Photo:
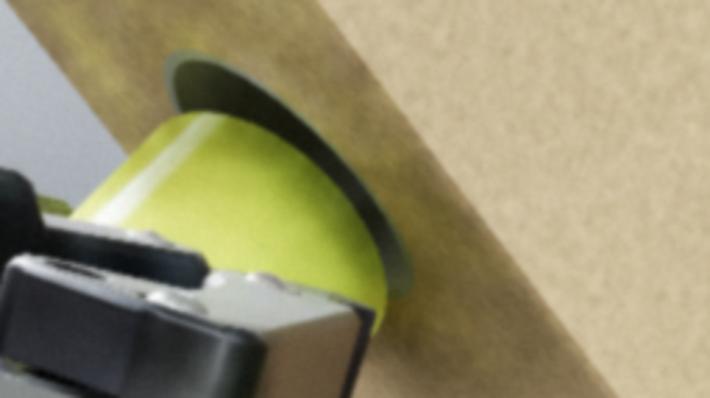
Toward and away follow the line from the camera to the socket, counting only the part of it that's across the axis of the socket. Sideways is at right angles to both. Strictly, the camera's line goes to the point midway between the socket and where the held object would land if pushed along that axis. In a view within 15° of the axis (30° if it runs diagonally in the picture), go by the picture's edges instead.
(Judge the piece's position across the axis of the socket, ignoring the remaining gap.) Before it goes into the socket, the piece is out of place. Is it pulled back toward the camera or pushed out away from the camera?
Pushed out
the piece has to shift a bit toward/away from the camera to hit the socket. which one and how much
toward, 5.3 mm
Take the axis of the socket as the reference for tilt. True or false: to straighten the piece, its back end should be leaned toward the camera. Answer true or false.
false
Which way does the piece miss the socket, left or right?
right
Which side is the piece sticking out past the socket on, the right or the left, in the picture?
right
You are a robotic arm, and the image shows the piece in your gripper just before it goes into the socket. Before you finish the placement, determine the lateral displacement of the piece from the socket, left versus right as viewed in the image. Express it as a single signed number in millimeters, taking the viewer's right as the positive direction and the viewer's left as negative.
+2.4 mm
